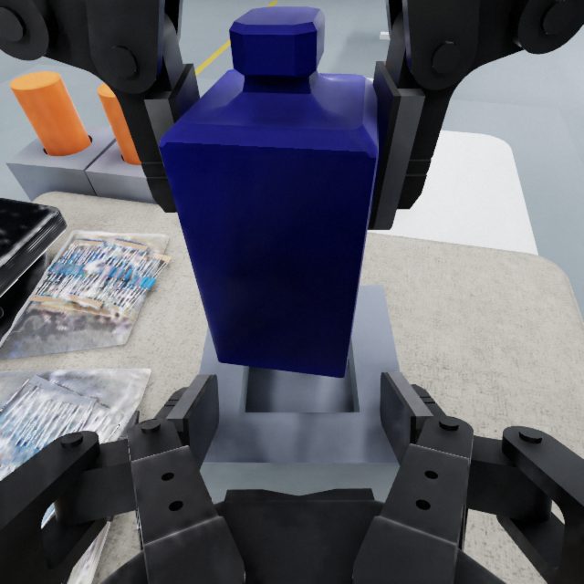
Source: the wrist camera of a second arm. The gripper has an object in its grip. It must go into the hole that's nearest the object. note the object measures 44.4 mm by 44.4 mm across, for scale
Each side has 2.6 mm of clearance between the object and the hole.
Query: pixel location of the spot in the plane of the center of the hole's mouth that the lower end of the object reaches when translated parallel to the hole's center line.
(292, 362)
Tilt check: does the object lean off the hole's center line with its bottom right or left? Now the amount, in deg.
Left, 0.2 degrees
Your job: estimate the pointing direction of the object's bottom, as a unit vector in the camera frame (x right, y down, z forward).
[0.02, 0.71, 0.70]
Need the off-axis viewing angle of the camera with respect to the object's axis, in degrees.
40.5 degrees
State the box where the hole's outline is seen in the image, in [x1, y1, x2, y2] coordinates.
[238, 314, 360, 413]
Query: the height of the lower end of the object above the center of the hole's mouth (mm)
30.6 mm
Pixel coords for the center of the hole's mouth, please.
(298, 359)
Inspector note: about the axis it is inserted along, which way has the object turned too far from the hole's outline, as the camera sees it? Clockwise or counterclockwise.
clockwise
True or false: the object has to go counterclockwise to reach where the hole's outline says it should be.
True.
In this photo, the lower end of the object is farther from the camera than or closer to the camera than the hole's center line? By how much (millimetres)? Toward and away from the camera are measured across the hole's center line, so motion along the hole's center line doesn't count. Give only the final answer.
Closer, 1.7 mm
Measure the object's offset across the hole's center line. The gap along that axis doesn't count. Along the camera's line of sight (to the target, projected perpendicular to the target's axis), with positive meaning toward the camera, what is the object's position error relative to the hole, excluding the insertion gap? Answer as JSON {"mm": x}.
{"mm": 1.7}
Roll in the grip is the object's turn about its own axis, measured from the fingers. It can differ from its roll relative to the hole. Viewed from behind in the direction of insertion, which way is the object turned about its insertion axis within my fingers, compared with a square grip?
Clockwise
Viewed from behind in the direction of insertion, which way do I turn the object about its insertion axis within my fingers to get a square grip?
Anticlockwise
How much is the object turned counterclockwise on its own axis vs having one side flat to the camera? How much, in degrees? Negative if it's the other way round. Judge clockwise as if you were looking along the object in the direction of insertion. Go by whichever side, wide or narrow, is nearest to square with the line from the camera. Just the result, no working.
-10.9
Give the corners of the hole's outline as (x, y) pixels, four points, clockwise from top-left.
(248, 315), (349, 314), (360, 413), (238, 413)
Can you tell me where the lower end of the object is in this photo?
(290, 322)
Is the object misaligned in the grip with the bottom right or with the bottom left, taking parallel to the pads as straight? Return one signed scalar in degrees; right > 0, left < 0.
0.7
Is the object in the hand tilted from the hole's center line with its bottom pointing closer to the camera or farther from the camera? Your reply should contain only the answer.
Closer
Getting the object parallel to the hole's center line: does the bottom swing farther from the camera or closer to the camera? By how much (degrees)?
Farther, 4.8 degrees
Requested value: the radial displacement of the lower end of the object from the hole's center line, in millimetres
3.5 mm
